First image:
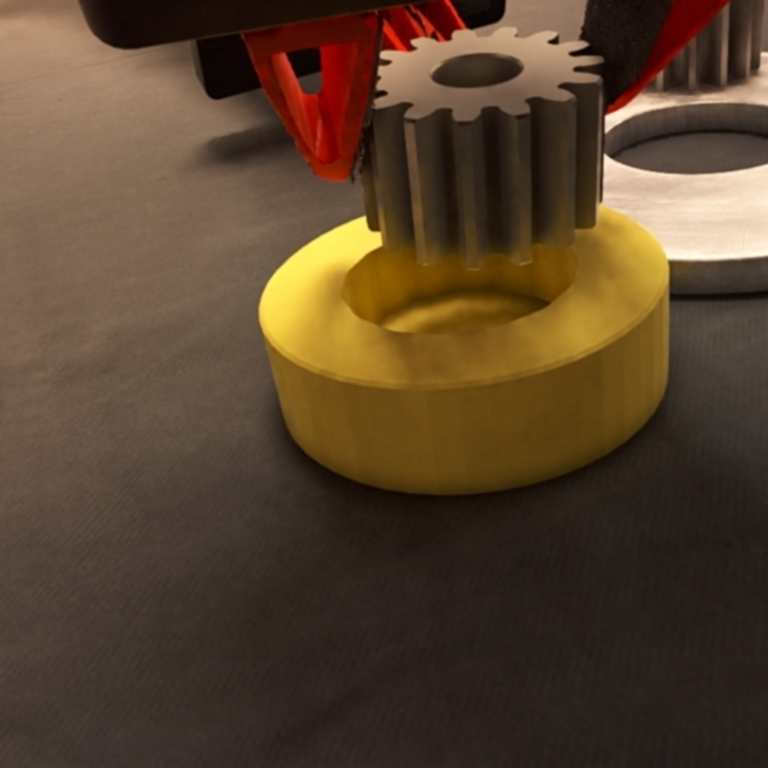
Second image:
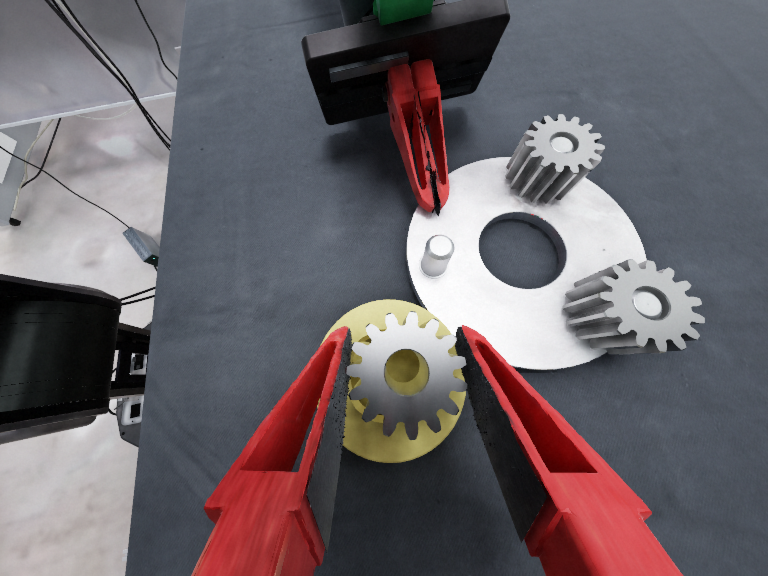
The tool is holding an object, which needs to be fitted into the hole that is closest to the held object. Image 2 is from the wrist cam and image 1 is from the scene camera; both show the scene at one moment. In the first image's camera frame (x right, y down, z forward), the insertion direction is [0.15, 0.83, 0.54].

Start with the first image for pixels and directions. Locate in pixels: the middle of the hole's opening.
(457, 272)

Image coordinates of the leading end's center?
(482, 209)

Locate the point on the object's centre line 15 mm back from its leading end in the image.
(479, 131)

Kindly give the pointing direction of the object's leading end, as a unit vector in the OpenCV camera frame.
[0.10, 0.79, 0.61]

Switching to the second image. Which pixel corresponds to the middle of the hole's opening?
(388, 373)

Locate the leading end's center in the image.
(402, 364)

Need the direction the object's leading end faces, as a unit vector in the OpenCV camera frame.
[0.02, 0.21, 0.98]

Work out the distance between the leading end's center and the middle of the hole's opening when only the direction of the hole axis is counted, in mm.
9.2

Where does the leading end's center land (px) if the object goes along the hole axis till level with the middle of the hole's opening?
(402, 364)

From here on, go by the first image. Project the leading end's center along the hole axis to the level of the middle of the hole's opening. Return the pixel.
(487, 255)

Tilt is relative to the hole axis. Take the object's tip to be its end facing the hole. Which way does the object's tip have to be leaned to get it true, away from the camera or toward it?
Toward

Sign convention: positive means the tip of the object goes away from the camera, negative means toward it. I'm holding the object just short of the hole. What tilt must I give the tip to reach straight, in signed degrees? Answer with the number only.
-4

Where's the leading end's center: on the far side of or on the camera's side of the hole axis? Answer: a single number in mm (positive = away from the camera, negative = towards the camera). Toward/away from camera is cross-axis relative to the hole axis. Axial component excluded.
+5.6

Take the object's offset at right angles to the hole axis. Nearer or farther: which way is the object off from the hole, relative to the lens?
Farther

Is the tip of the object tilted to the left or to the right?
The tip is tilted to the left.

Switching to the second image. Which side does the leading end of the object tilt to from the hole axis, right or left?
Left

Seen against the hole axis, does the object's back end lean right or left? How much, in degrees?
2° right
